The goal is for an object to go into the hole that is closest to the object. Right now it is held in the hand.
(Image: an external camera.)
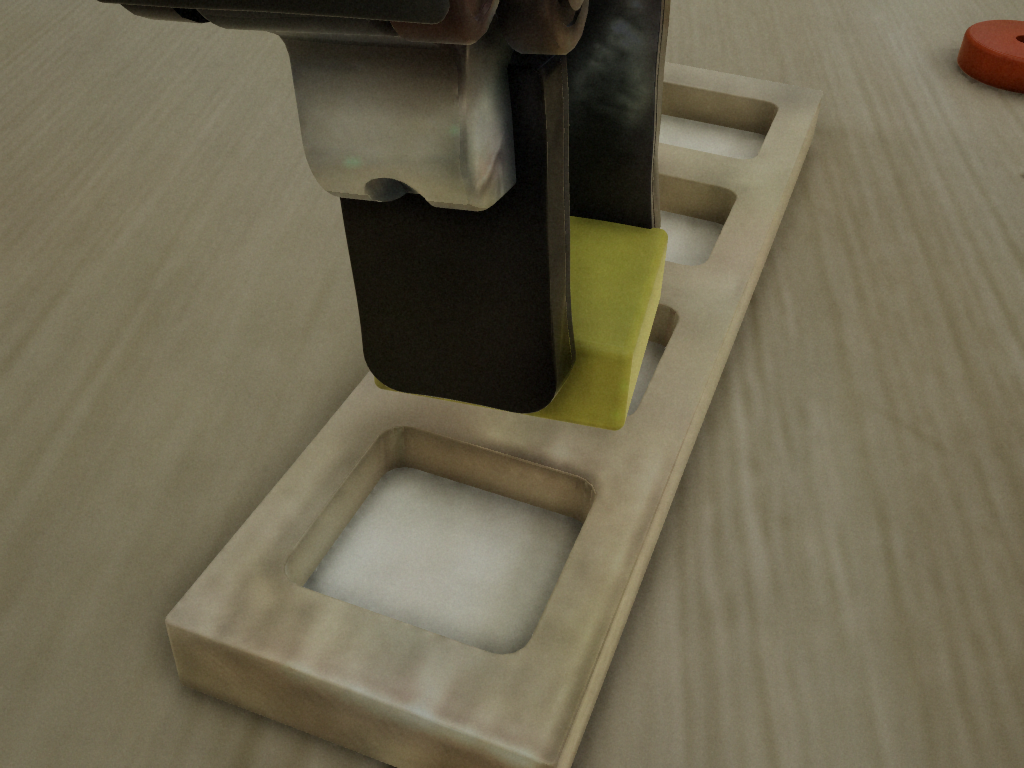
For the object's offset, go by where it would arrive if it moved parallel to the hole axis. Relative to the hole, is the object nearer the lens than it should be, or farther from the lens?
Farther
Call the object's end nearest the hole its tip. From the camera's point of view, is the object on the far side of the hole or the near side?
The far side
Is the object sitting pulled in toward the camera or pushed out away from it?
Pushed out away from the camera, 1.2 mm.
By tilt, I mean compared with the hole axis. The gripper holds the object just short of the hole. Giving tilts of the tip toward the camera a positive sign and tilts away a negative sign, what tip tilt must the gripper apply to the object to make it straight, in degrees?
-5°
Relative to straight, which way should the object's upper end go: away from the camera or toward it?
Its upper end should go toward the camera.
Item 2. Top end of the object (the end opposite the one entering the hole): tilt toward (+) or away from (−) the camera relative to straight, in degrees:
-5°
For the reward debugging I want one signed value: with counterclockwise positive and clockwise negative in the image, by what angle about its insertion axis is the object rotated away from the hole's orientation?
7°
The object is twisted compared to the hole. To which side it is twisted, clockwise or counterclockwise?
Counterclockwise
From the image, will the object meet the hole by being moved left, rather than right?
Yes
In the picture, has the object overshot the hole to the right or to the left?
It has overshot to the right.
